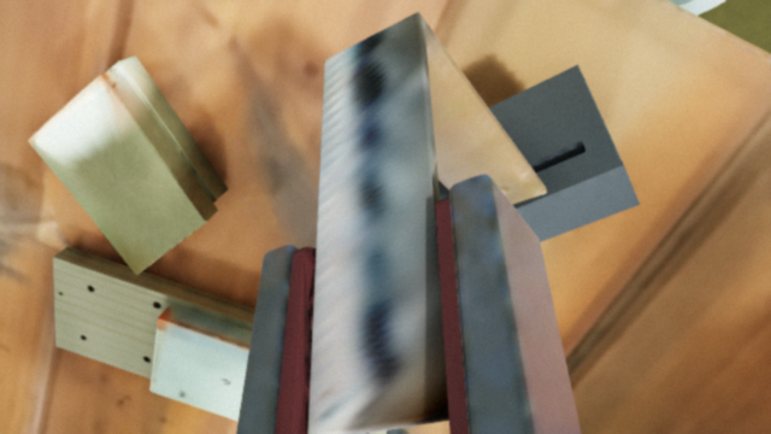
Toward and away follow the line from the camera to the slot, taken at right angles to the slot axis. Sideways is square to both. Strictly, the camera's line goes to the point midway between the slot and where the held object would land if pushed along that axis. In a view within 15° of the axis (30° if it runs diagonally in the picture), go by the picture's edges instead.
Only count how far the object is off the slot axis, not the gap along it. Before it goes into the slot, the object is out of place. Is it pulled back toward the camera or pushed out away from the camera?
Pulled back
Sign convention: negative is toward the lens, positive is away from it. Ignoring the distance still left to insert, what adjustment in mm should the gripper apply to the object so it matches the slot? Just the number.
9
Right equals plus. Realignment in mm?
13 mm
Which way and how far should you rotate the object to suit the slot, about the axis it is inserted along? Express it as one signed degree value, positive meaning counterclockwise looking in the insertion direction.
+6°
